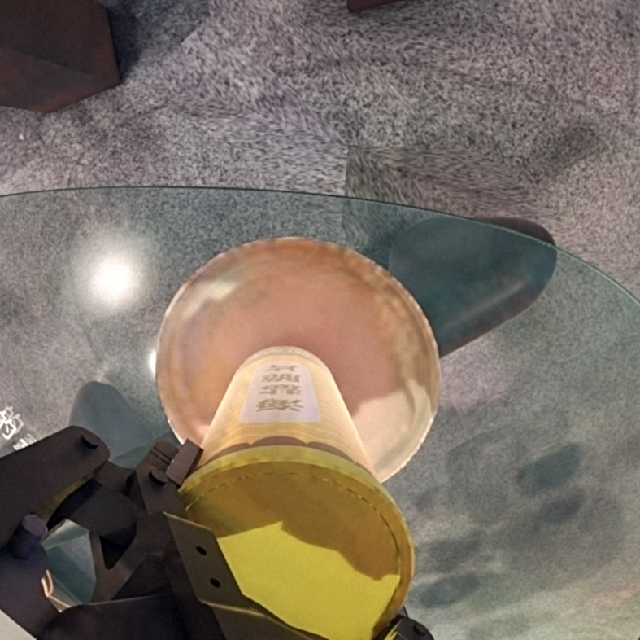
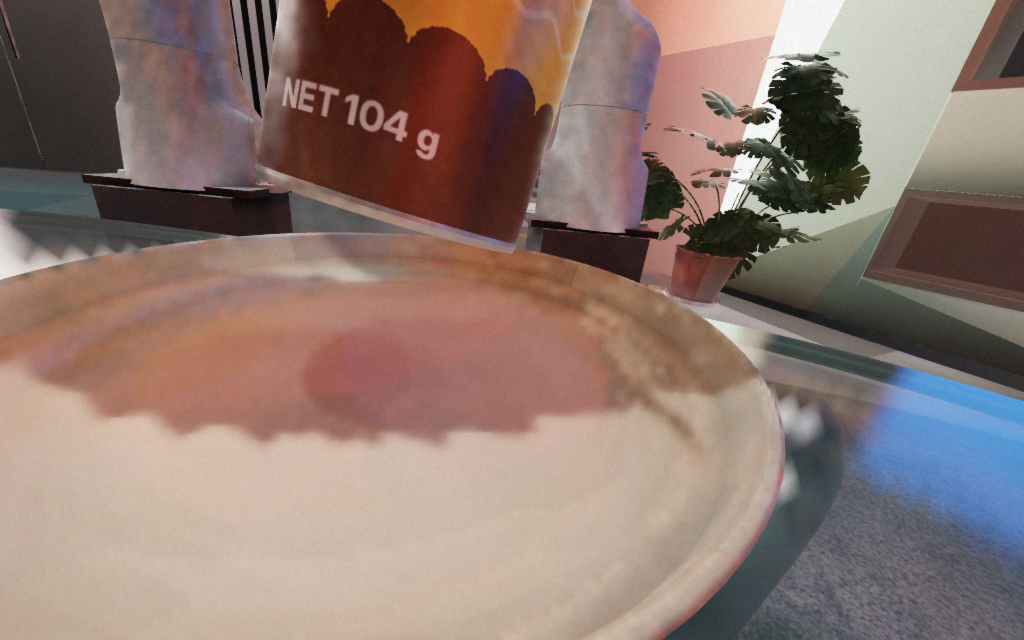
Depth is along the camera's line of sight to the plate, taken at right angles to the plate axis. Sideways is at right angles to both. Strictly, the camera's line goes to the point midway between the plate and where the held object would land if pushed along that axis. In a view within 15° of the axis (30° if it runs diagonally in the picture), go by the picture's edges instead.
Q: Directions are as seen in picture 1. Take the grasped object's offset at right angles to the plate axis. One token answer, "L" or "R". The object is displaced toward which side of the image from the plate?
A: L
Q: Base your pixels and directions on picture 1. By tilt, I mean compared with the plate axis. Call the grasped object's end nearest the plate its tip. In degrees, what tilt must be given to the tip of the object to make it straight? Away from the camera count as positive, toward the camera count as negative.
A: -13°
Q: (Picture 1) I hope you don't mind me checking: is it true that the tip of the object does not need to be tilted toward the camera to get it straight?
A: No
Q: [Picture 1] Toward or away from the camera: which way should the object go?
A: Toward the camera
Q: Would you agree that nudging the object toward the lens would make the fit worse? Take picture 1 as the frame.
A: No
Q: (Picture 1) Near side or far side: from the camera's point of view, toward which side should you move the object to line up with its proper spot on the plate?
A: Near side
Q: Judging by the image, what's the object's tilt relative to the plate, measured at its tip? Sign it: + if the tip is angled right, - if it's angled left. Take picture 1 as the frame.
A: -5°
